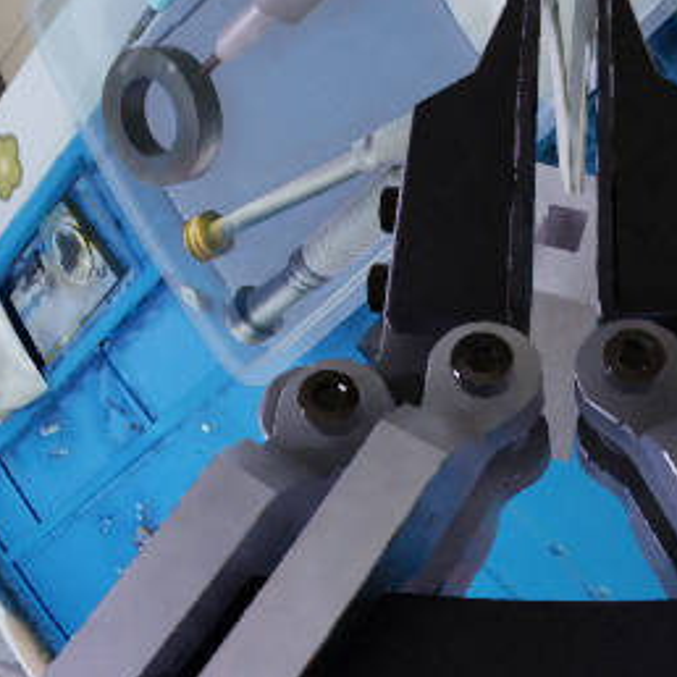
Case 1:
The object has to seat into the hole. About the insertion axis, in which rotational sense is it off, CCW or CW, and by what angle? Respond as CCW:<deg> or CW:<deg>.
CCW:23.9

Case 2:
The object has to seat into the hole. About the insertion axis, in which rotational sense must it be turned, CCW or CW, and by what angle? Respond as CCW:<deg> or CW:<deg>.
CW:23.9

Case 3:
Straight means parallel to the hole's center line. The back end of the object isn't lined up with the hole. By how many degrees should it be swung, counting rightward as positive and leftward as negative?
+6.0°

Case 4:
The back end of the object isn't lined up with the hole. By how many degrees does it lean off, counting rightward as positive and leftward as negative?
-6.0°

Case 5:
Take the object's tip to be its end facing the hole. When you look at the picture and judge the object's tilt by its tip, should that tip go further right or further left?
The tip should go further left.

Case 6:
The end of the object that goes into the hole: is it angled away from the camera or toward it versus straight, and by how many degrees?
Away from the camera, 10.2°

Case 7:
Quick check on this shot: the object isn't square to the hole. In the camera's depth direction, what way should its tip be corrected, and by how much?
Toward the camera, 10.2°
